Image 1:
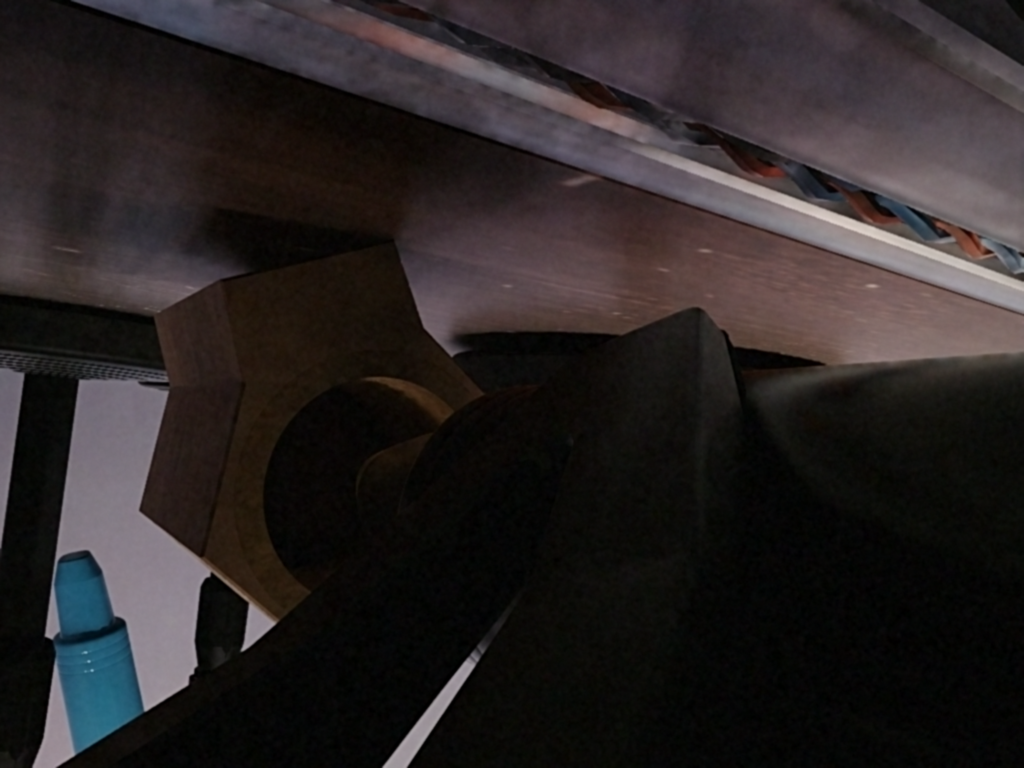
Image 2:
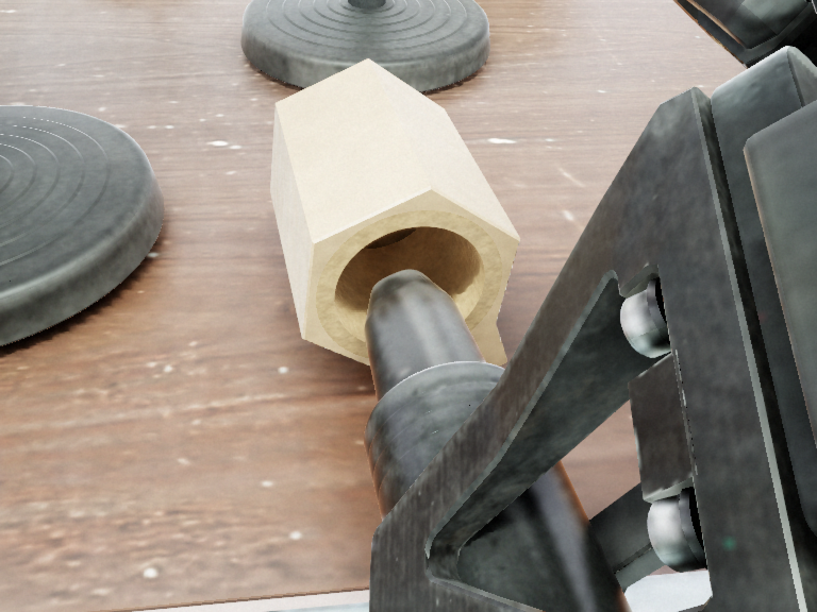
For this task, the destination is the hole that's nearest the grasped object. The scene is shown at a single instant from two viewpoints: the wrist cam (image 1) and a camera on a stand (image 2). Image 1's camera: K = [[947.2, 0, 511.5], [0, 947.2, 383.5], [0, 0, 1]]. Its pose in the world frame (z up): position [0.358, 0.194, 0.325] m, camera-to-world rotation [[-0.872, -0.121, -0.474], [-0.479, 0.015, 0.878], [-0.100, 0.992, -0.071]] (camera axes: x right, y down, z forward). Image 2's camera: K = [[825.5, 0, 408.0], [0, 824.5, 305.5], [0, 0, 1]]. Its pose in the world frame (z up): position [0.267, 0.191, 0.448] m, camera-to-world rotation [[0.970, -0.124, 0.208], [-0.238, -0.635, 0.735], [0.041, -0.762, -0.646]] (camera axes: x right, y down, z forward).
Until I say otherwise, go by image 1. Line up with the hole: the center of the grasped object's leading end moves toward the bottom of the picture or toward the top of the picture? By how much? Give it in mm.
0 mm
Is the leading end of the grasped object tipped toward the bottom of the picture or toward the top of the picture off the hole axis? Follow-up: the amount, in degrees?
1 degree down
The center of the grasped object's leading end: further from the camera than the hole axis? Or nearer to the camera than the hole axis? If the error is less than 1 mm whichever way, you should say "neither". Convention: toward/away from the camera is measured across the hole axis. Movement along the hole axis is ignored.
further
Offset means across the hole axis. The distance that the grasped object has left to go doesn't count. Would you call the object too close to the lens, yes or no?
No
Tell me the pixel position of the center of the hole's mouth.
(379, 492)
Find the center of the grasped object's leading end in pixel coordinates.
(401, 501)
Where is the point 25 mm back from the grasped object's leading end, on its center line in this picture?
(479, 517)
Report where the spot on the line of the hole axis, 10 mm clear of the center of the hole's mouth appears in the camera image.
(404, 498)
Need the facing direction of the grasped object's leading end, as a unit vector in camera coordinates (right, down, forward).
[-0.49, 0.03, 0.87]
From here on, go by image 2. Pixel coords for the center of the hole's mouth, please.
(410, 290)
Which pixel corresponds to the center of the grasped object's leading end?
(403, 298)
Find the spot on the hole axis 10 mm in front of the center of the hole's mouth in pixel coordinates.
(422, 319)
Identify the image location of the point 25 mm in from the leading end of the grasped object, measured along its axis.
(432, 379)
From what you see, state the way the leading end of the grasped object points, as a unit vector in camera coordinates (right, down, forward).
[-0.23, -0.65, 0.73]
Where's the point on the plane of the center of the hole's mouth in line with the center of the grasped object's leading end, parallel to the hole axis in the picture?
(400, 289)
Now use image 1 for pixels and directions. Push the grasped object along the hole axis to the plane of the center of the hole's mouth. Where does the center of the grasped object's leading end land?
(393, 499)
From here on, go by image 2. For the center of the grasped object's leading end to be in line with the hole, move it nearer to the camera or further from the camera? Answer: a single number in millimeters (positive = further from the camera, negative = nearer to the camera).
2
